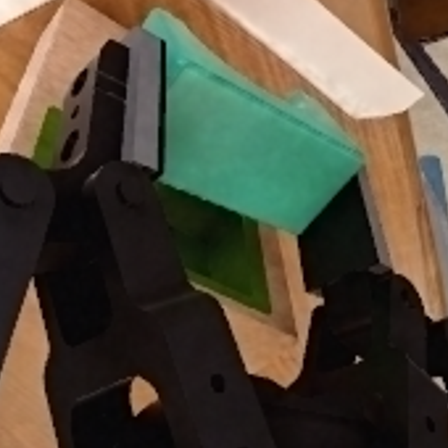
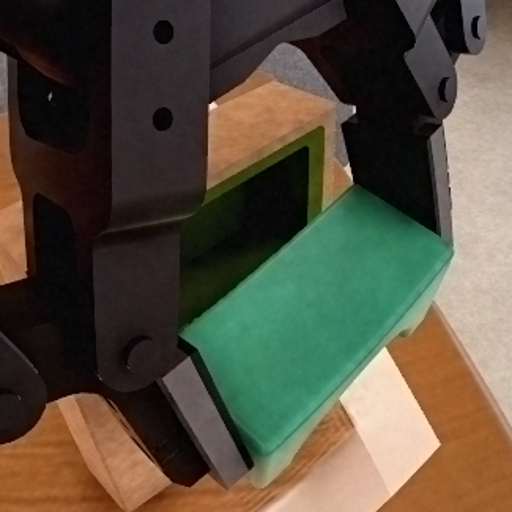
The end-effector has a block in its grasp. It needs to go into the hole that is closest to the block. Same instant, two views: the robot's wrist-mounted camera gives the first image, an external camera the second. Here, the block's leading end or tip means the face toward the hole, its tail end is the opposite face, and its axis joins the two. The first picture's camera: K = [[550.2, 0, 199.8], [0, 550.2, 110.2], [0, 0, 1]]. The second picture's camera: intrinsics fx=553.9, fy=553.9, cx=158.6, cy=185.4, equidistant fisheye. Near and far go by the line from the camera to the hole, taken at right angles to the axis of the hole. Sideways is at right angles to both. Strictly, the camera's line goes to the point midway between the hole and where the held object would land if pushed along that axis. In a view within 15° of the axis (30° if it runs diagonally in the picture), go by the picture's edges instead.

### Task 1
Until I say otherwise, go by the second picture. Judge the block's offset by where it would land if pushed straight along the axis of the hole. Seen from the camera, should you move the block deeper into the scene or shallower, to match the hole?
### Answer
Shallower

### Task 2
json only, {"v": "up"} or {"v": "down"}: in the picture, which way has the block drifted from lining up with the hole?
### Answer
{"v": "down"}

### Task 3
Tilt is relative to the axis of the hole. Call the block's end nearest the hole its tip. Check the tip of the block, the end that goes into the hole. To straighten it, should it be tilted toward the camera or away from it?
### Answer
Away from it

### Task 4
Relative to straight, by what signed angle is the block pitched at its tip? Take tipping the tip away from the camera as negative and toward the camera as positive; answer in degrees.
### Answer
+9.0°

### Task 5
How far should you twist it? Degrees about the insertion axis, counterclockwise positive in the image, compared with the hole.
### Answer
-8.6

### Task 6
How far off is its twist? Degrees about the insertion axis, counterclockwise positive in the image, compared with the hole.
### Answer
+8.6

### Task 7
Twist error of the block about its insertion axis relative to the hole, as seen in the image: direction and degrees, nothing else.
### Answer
counterclockwise 8.6°

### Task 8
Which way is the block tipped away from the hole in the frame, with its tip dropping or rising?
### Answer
rising

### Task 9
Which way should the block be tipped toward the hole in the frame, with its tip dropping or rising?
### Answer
dropping
